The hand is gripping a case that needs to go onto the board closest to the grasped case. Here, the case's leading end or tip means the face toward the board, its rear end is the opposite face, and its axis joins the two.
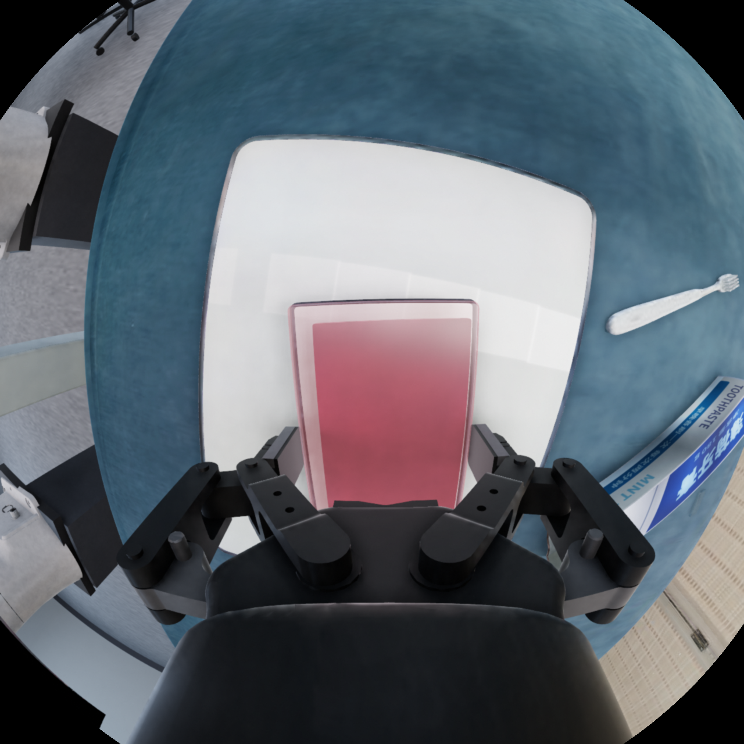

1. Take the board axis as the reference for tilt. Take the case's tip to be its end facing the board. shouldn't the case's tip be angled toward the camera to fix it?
no

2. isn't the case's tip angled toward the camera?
yes

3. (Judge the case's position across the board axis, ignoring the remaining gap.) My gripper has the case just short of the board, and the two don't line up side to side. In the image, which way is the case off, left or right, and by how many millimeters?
Right, 2.6 mm

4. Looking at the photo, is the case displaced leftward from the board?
No

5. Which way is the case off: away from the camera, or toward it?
away

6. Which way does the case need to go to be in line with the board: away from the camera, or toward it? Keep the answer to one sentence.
It needs to go toward the camera.

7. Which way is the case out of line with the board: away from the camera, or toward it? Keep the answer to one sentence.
It is out of line away from the camera.

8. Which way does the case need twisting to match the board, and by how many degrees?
Clockwise, 11°

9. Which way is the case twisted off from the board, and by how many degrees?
Counterclockwise, 11°

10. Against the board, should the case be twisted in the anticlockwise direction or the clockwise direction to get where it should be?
clockwise
